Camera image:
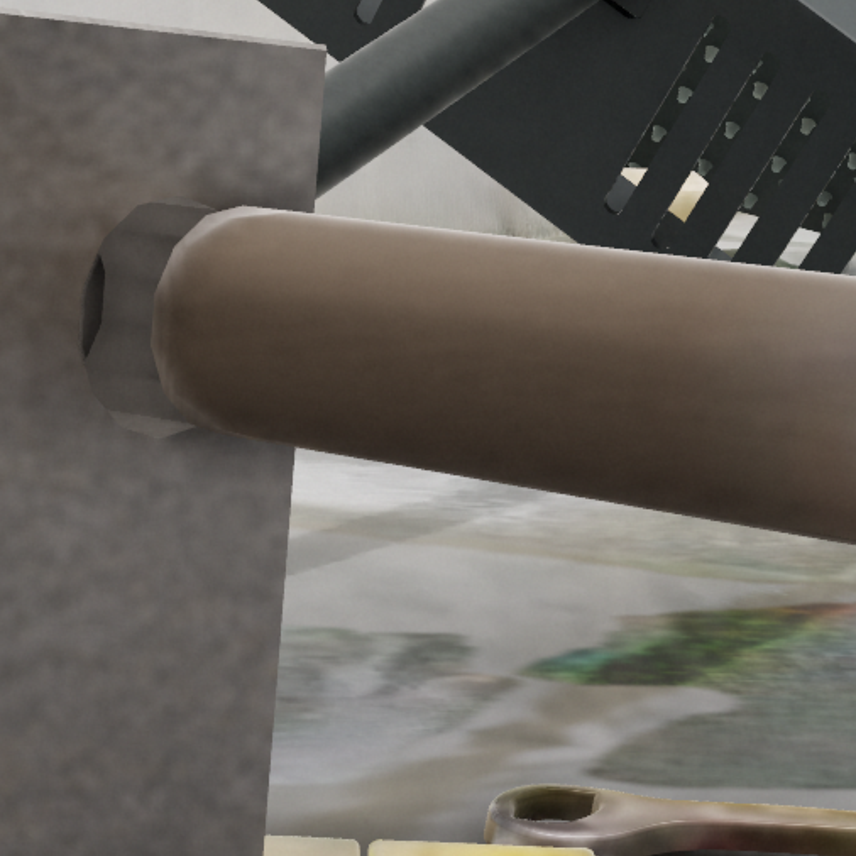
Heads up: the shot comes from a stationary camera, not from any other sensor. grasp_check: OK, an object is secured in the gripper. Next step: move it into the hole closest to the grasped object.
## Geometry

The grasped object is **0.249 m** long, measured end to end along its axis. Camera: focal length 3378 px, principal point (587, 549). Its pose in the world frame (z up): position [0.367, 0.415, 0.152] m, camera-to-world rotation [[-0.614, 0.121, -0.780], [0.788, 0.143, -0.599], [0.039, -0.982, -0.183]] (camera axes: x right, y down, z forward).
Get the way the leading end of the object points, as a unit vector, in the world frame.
[0.01, -1.00, 0.00]
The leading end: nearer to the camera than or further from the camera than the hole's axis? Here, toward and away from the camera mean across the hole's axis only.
Further
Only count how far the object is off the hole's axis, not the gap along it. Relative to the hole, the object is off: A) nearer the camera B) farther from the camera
B
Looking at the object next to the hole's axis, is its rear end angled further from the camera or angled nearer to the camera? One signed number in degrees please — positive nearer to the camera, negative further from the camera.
0
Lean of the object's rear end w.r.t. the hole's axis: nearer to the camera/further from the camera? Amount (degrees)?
0°
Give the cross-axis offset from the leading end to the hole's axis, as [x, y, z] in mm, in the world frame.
[8.9, 0.0, 0.9]
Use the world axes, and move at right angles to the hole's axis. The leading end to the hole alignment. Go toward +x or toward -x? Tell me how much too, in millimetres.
+x, 9 mm
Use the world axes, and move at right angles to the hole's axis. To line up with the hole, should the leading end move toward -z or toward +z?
+z
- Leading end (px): (231, 320)
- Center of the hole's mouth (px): (169, 317)
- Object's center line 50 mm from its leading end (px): (582, 369)
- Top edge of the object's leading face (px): (247, 206)
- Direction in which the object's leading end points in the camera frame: [-0.79, -0.14, 0.59]
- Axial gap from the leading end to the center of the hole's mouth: 1 mm
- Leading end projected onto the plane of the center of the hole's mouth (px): (224, 319)
